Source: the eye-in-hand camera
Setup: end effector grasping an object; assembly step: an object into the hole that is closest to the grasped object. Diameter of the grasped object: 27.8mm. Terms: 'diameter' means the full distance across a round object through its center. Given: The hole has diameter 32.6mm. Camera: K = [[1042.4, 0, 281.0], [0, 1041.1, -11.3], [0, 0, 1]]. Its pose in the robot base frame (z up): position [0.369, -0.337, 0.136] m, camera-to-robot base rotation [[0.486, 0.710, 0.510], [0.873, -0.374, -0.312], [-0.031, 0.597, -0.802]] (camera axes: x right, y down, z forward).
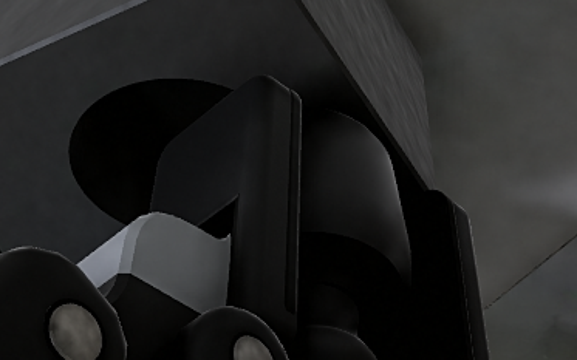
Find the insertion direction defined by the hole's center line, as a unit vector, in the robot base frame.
[0.00, 0.00, -1.00]
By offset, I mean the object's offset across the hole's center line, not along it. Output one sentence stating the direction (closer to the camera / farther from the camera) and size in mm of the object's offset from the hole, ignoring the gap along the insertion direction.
The object is 1.7 mm closer to the camera.
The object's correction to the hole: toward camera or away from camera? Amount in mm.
Away from camera, 1.7 mm.
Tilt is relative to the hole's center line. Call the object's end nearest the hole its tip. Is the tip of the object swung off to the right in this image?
No.
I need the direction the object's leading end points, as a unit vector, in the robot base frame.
[0.04, -0.11, -0.99]
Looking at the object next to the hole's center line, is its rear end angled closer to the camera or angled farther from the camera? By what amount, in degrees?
closer, 5°
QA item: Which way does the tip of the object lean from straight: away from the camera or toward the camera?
The tip leans 5° away from the camera.
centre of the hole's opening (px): (183, 164)
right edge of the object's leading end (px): (391, 182)
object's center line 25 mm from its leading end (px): (306, 322)
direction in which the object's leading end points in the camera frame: [-0.05, -0.53, 0.85]
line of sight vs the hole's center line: 47°
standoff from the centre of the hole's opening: 2.8 mm
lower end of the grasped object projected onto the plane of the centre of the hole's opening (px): (294, 165)
